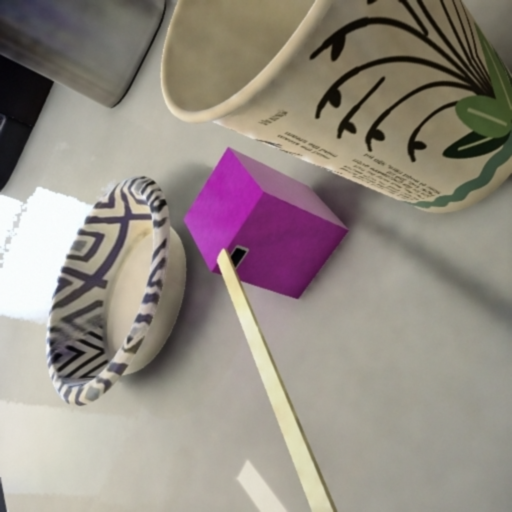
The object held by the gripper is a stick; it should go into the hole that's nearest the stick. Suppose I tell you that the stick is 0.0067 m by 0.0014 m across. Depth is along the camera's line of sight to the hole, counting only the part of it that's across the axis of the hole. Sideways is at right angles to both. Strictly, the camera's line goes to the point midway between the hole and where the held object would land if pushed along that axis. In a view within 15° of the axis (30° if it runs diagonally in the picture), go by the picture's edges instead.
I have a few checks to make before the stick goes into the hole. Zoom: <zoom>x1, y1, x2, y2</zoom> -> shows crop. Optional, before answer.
<zoom>180, 200, 280, 300</zoom>
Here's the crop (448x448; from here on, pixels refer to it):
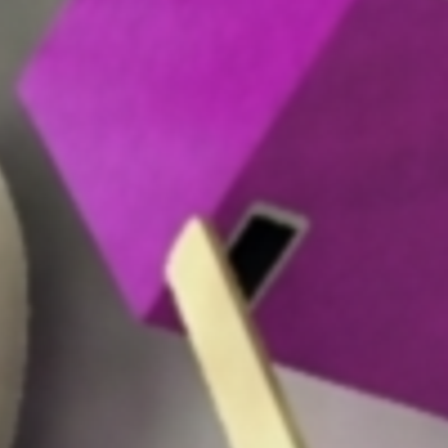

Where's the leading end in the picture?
(185, 239)

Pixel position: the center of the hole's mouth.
(247, 265)

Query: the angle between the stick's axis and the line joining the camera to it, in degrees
33°

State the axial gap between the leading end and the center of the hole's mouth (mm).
3.0 mm

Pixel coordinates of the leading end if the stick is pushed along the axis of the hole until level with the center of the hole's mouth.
(175, 221)

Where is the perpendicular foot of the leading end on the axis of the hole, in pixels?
(257, 283)

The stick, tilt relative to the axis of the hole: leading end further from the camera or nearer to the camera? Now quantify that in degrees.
Further, 7°

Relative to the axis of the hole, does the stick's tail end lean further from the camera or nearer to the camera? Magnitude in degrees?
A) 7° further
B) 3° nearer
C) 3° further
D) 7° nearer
D

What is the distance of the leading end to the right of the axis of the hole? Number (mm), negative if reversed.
-3.7

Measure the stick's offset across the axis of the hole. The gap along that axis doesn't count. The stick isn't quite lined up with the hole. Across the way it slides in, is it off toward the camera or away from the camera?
toward

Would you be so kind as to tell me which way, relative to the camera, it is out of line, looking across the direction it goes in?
Toward the camera

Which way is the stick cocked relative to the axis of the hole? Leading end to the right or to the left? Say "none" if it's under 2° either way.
Right

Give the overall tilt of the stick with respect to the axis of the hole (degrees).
9°
